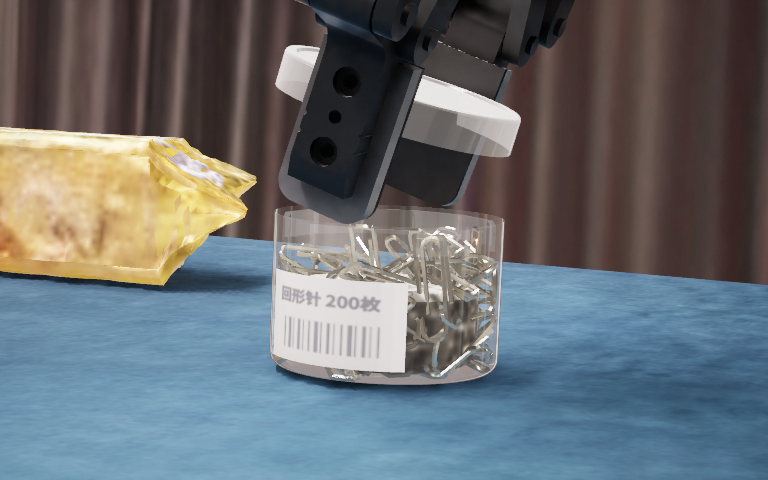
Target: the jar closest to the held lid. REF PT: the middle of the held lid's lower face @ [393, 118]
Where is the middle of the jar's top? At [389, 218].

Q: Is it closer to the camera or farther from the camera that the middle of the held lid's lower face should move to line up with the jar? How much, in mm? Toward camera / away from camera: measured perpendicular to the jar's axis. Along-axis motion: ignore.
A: Hard to tell from this view: probably between 5.0 mm closer and 6.0 mm farther. A closer look or another angle would help.
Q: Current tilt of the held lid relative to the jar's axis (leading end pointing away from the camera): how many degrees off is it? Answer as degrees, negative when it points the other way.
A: 4.4
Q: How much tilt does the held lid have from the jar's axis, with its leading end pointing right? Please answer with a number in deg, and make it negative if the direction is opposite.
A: -14.2
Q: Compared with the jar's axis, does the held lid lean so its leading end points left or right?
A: Left
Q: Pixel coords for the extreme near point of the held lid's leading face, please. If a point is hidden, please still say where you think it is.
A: [390, 133]
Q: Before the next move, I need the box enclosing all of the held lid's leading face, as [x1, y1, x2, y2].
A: [275, 80, 510, 157]
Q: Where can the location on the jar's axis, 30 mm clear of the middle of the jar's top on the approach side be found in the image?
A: [395, 90]
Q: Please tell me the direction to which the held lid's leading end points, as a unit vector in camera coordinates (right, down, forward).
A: [-0.29, 0.94, 0.18]
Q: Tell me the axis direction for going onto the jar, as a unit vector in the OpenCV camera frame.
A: [-0.04, 0.99, 0.11]
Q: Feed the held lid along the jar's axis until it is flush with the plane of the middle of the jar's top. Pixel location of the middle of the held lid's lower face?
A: [388, 218]
